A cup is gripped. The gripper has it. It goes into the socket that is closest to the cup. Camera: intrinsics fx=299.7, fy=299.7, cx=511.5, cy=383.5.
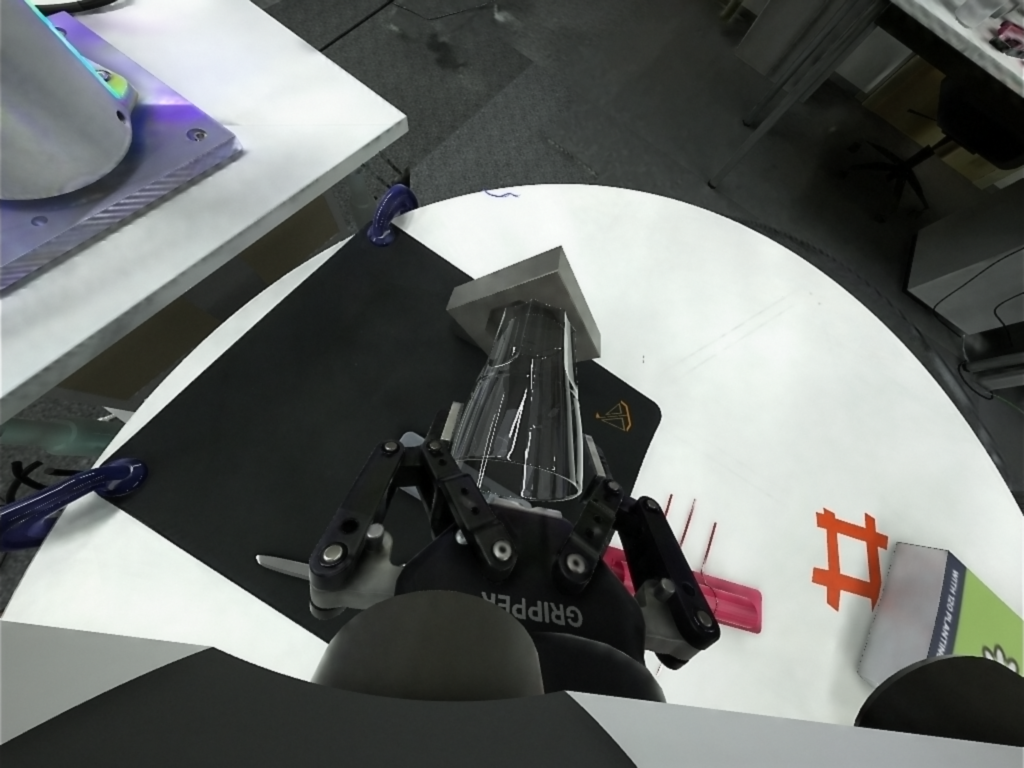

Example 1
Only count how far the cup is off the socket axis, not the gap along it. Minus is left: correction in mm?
-9.6 mm
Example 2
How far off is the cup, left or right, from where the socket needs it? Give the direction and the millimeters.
9.6 mm right
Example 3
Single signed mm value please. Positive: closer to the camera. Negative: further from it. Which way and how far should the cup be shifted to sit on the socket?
-12.6
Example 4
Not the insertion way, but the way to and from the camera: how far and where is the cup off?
12.6 mm too close to the camera
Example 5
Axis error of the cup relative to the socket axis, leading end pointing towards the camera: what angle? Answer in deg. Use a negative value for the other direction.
0
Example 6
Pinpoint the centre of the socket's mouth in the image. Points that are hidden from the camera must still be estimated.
[523, 331]
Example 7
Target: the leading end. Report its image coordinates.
[536, 328]
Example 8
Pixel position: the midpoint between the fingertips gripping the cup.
[518, 422]
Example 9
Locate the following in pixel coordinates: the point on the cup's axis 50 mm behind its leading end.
[527, 381]
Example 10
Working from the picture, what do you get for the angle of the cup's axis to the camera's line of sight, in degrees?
47°
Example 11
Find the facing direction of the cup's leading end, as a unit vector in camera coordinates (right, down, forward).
[0.17, -0.83, 0.53]
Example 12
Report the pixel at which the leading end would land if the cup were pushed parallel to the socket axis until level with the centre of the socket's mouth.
[537, 322]
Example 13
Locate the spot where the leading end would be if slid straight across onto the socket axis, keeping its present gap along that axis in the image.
[522, 336]
